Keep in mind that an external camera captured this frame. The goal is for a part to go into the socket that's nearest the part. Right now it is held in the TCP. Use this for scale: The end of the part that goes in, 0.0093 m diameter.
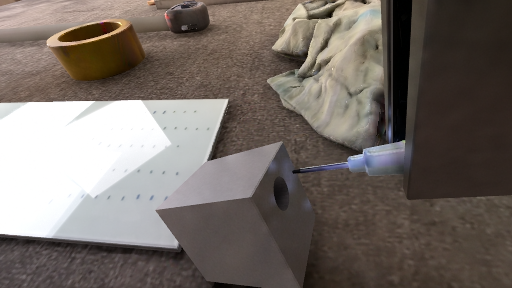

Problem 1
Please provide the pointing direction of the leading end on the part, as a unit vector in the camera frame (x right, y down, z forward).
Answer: [-0.89, 0.18, 0.42]
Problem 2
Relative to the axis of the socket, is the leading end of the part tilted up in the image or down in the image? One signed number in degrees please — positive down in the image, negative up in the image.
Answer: -3
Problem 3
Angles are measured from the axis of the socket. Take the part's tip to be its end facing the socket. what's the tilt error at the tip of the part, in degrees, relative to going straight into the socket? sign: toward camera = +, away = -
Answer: +6°
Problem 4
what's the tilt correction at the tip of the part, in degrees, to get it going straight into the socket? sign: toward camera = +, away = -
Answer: -6°
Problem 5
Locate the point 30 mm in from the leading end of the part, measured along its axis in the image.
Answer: (387, 159)
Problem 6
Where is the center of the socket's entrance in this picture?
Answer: (281, 193)
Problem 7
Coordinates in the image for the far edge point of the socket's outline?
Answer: (288, 191)
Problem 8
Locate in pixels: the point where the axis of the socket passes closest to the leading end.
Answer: (295, 191)
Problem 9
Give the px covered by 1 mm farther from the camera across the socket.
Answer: 1.2
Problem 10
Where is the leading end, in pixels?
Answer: (292, 172)
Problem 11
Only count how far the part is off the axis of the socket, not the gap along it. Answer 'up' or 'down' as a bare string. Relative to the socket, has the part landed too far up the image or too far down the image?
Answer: up
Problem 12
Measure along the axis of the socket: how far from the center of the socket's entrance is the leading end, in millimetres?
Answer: 5.4 mm
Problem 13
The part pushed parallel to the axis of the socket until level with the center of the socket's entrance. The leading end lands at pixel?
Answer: (278, 174)
